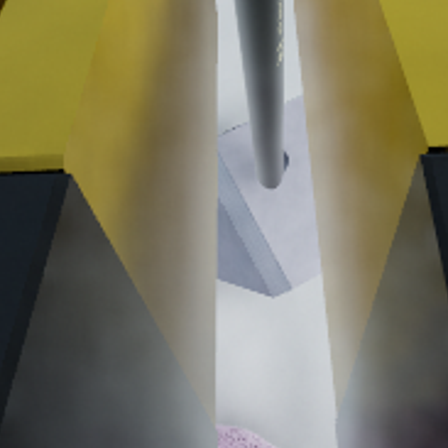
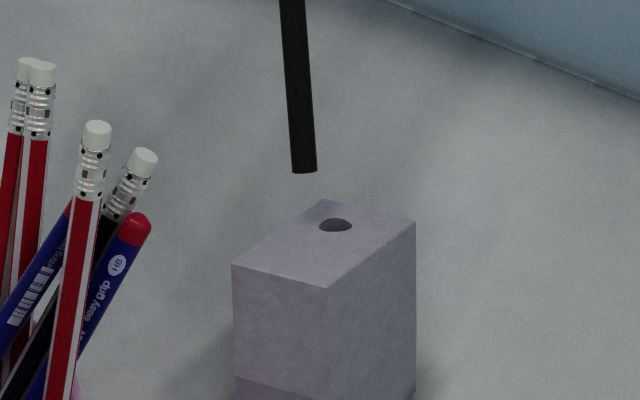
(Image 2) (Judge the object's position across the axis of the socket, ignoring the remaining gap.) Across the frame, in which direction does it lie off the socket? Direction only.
left
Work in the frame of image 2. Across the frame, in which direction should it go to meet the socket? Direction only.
right
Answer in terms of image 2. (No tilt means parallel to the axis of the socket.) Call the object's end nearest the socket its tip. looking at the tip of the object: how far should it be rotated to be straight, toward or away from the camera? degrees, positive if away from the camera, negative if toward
+9°
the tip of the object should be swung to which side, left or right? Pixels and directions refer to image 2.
left
